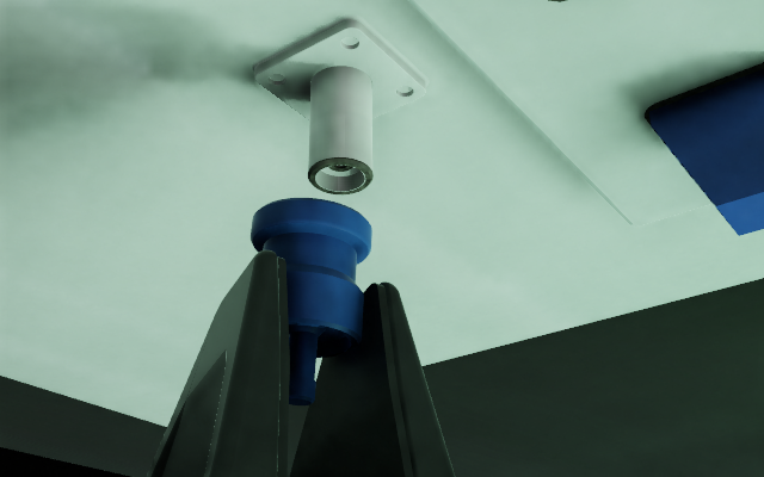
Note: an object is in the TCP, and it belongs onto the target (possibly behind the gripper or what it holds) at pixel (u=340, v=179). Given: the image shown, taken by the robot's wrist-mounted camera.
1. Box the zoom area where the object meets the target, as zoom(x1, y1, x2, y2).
zoom(90, 60, 480, 450)
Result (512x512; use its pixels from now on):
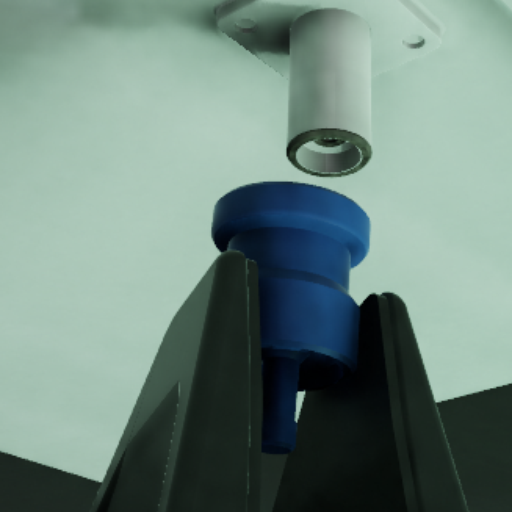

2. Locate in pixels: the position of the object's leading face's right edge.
[371, 219]

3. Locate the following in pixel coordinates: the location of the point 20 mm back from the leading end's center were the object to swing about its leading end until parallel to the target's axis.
[287, 420]

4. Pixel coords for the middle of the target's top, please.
[329, 156]

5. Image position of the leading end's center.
[292, 214]

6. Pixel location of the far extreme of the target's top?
[328, 179]

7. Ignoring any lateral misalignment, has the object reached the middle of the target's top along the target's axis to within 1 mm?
No

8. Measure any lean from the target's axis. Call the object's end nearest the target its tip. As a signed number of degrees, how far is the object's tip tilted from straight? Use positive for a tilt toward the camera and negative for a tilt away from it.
+4°

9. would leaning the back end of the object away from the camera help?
no

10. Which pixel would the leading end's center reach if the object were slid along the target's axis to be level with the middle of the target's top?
[294, 140]

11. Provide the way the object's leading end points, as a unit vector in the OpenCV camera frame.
[0.04, -0.91, 0.42]

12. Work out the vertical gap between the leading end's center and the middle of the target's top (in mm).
8.1 mm

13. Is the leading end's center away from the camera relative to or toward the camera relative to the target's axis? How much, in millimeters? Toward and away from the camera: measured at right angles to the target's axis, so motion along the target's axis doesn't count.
Toward, 2.7 mm

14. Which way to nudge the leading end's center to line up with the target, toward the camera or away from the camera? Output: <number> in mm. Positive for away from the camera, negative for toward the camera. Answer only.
2.7

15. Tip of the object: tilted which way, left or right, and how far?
3° to the right

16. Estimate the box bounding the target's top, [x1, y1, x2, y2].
[286, 133, 371, 179]

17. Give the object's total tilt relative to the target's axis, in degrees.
5°
